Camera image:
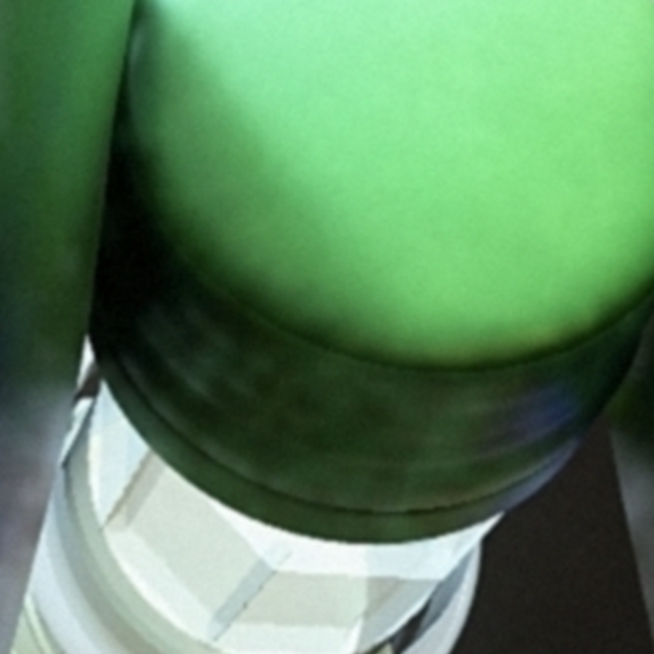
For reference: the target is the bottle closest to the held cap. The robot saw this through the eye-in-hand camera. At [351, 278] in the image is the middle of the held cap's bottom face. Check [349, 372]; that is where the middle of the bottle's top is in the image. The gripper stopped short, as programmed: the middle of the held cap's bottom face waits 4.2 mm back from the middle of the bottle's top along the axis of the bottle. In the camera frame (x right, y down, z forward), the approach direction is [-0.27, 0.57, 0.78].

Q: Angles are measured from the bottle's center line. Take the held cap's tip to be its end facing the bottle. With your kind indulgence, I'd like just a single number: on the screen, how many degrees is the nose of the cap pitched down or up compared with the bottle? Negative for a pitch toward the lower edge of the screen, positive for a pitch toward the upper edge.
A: -2°
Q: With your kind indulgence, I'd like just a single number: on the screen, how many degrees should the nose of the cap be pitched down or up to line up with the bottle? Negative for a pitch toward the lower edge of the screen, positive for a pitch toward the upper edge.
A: +2°
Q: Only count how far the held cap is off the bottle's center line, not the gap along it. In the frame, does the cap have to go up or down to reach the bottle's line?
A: It has to go down in the frame.
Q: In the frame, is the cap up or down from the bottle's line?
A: It's up from the line in the frame.
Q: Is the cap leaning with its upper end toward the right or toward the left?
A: Its upper end is leaning toward the left.
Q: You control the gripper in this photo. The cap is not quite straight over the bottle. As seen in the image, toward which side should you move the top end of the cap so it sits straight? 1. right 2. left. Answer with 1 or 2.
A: 1
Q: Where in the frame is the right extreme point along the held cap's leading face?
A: [616, 294]
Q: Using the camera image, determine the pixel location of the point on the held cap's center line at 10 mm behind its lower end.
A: [390, 170]
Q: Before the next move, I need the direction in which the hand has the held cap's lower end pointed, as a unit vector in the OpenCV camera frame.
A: [-0.14, 0.61, 0.78]
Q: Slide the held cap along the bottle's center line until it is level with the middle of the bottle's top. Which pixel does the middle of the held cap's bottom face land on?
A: [326, 315]
